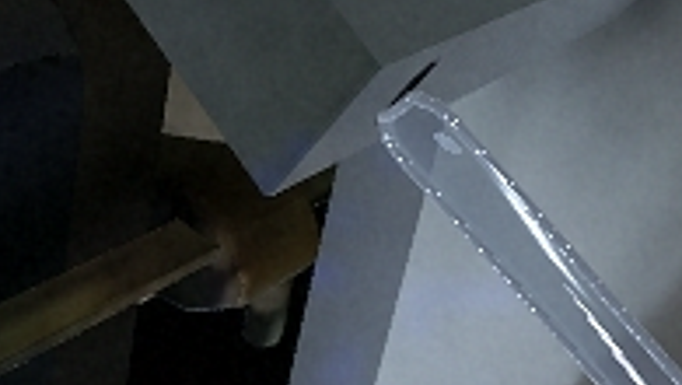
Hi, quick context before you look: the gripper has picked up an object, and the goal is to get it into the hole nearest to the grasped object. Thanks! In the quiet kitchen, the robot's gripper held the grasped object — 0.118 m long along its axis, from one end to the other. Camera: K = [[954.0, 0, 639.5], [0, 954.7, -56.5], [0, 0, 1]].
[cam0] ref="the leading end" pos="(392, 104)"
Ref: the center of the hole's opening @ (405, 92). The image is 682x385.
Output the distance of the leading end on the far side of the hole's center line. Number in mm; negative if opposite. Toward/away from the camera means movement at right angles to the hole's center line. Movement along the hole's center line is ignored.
-5.9

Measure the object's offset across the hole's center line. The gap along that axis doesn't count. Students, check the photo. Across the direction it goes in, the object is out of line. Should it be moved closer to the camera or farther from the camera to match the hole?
Farther

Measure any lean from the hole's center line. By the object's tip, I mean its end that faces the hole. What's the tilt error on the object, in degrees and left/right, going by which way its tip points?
4° left

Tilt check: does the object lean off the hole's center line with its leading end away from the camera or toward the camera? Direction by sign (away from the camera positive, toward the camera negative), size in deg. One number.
-19

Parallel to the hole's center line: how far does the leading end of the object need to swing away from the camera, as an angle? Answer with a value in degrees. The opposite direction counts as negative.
19

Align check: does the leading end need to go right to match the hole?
yes

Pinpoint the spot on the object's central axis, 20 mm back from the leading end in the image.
(512, 237)

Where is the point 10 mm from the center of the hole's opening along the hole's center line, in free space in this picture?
(458, 161)

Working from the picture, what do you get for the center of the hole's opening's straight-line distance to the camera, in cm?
11.4 cm

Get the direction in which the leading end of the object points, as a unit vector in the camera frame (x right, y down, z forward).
[-0.62, -0.77, -0.16]

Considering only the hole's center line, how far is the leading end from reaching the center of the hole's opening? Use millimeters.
1.4 mm

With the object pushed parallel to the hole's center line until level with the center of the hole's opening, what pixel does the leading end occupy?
(384, 93)

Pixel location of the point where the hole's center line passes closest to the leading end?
(413, 102)
